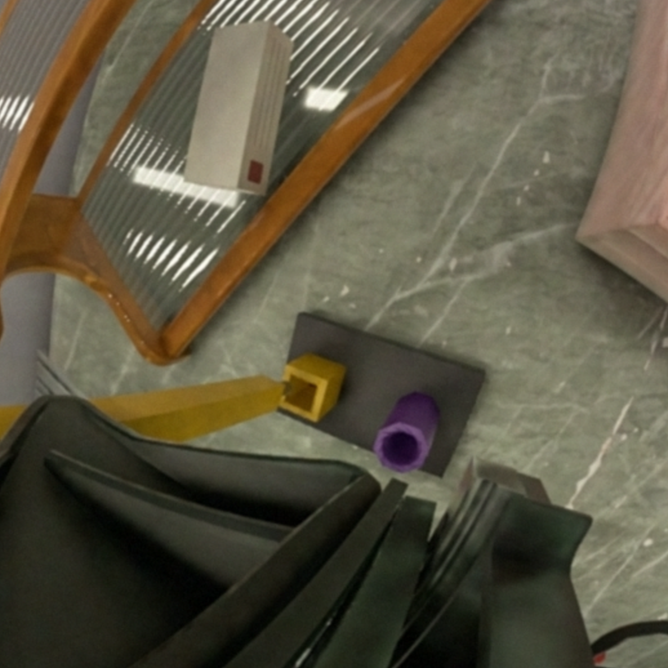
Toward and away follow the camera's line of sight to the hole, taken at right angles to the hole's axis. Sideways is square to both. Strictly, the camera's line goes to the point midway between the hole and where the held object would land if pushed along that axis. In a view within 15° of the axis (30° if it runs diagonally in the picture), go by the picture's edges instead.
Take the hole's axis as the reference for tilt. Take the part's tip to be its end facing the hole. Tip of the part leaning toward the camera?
No
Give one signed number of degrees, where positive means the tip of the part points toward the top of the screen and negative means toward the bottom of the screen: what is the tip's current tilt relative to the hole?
-7
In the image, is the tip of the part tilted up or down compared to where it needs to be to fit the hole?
down
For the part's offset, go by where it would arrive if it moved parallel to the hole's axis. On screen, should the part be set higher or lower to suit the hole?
lower
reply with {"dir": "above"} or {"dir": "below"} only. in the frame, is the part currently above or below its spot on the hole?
{"dir": "above"}
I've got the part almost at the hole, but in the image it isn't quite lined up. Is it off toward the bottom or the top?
top
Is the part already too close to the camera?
No
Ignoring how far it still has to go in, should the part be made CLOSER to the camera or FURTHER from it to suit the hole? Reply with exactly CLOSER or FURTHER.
CLOSER
